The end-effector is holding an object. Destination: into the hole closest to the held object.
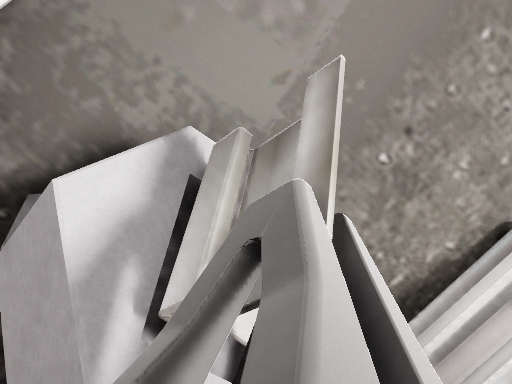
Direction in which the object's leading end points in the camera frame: [-0.70, 0.41, 0.58]
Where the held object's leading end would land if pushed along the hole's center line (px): x=238, y=277
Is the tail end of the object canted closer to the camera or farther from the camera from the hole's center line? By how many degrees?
1° farther
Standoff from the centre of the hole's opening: 6.4 mm
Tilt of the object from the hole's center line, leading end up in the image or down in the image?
Up
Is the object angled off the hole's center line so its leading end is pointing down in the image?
No
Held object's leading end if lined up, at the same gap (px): x=255, y=275
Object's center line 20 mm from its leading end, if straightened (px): x=300, y=231
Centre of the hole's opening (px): x=241, y=285
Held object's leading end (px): x=252, y=267
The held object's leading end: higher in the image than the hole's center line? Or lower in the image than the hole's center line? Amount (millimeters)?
2.3 mm higher
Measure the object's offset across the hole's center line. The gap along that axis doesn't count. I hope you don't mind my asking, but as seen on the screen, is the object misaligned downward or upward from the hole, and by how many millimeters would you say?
Upward, 2.3 mm
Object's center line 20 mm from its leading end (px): x=307, y=241
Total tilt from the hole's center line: 9°
